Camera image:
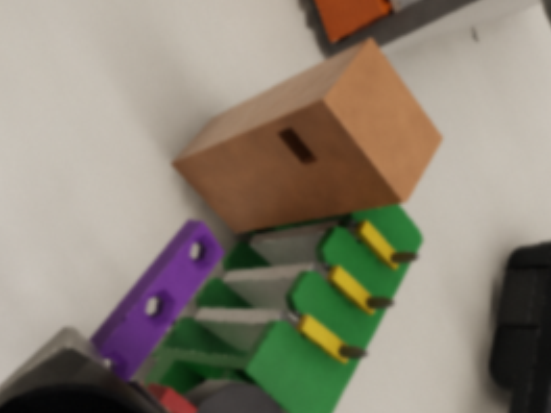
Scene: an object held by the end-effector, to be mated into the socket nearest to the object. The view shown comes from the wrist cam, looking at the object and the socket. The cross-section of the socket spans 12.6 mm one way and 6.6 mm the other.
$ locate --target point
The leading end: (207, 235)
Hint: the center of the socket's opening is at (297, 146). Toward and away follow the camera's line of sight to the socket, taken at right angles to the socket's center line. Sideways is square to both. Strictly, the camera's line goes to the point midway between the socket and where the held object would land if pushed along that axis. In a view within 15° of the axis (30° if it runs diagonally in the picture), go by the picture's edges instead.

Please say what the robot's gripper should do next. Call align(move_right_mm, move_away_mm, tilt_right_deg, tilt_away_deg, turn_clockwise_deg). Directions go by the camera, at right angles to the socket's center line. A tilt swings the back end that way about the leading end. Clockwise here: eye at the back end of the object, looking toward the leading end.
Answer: align(4.6, -6.1, 0, 1, -17)

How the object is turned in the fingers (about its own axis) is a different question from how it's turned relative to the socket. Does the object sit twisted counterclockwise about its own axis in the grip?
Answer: No
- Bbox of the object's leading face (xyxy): [187, 218, 225, 252]
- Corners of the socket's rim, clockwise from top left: (276, 132), (290, 127), (318, 160), (303, 165)
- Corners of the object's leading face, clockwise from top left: (187, 218), (203, 220), (225, 252), (210, 250)
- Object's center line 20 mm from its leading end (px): (160, 294)
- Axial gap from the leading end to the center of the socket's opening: 36 mm
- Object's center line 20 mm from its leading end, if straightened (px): (160, 295)
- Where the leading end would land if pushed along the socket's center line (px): (277, 146)
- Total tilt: 1 degree
